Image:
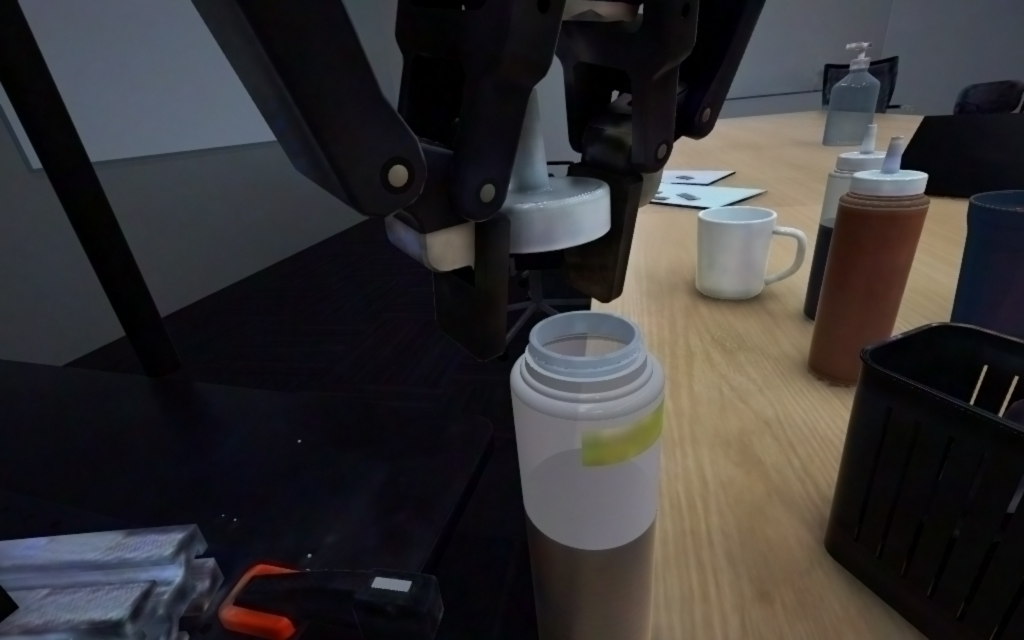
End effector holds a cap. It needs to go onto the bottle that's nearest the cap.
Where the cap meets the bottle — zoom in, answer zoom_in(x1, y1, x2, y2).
zoom_in(310, 80, 700, 470)
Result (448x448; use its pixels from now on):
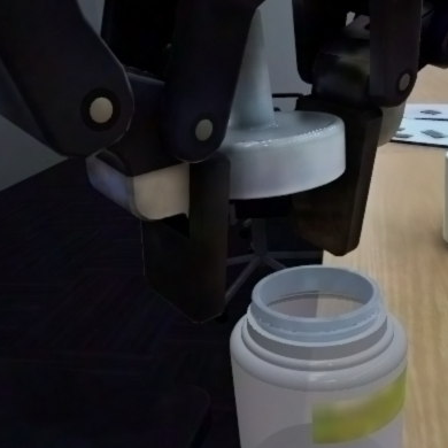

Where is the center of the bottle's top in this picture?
(314, 289)

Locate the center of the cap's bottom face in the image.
(256, 173)

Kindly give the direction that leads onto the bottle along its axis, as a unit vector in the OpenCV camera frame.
[0.09, 0.91, 0.41]

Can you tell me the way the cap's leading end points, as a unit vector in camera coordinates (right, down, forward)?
[0.10, 0.90, 0.42]

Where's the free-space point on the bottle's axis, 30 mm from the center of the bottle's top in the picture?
(311, 179)

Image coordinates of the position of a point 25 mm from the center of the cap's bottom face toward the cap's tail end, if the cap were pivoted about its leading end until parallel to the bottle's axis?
(247, 55)

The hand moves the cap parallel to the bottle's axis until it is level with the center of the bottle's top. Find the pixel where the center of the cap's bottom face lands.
(266, 305)

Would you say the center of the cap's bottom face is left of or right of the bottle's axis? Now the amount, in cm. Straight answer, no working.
Left, 1.29 cm

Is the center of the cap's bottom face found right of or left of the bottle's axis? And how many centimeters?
Left, 1.29 cm

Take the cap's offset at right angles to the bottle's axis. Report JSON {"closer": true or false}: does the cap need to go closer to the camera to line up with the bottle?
{"closer": false}

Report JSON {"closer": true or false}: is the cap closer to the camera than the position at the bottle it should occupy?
{"closer": true}

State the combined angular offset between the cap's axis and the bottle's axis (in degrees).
1 deg

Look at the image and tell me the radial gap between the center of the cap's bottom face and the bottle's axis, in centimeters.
1.51 cm
